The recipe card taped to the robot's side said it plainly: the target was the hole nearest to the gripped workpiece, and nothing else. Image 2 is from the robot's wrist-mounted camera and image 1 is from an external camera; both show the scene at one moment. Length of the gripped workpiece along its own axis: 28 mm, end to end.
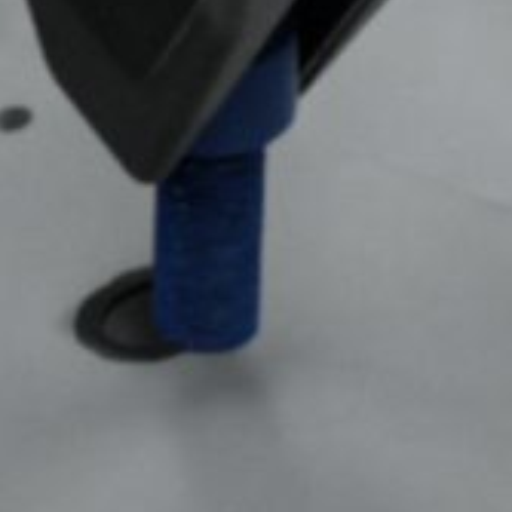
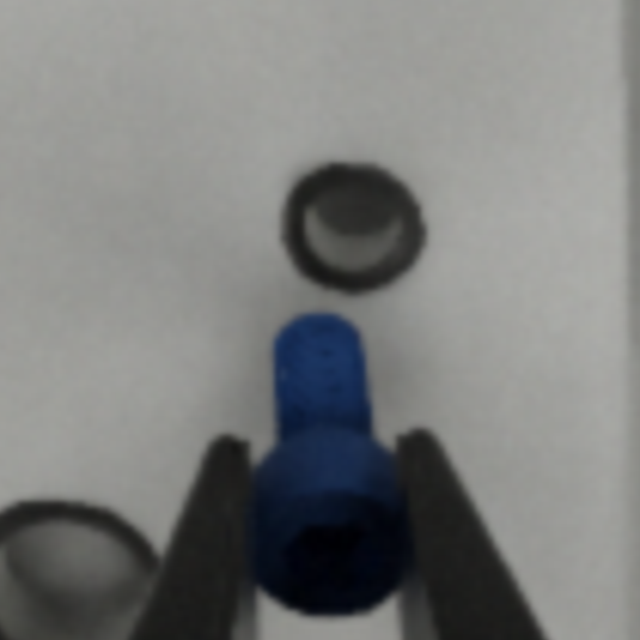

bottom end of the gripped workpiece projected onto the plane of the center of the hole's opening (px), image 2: [321, 326]
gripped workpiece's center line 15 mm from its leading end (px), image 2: [321, 446]
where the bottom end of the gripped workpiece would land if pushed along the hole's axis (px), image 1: [217, 371]
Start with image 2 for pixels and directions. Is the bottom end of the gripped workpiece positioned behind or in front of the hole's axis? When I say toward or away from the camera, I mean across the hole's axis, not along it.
behind
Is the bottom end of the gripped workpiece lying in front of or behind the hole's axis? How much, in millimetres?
10.0 mm behind
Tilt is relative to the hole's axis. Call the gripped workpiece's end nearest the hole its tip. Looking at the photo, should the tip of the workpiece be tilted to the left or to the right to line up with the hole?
To the right.
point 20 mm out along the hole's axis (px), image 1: [108, 99]
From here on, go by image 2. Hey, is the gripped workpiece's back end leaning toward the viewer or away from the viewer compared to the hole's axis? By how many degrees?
8° away
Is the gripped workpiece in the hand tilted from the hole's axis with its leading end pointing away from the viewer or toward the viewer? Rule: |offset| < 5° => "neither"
toward
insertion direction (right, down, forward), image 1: [0.19, 0.80, 0.56]
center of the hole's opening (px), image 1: [157, 311]
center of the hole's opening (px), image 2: [352, 229]
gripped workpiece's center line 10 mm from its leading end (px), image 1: [203, 217]
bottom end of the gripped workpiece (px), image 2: [318, 347]
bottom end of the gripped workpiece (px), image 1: [205, 322]
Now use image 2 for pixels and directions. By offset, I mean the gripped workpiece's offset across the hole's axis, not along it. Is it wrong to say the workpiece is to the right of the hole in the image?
Yes
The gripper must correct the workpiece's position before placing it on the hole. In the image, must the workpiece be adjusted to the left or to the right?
To the right
